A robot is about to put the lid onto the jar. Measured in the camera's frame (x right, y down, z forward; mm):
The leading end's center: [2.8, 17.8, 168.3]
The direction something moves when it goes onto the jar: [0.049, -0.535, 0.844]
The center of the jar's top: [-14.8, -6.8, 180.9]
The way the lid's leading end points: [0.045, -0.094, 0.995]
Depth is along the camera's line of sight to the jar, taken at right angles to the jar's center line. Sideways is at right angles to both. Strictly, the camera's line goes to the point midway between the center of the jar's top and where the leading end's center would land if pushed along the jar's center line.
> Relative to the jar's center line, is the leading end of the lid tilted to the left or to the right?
Right

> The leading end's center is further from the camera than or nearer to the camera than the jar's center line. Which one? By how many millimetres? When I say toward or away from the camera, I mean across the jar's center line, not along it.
Further, 11.5 mm

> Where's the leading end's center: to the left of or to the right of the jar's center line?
Right

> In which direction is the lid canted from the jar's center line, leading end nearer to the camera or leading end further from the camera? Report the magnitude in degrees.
Further, 27°
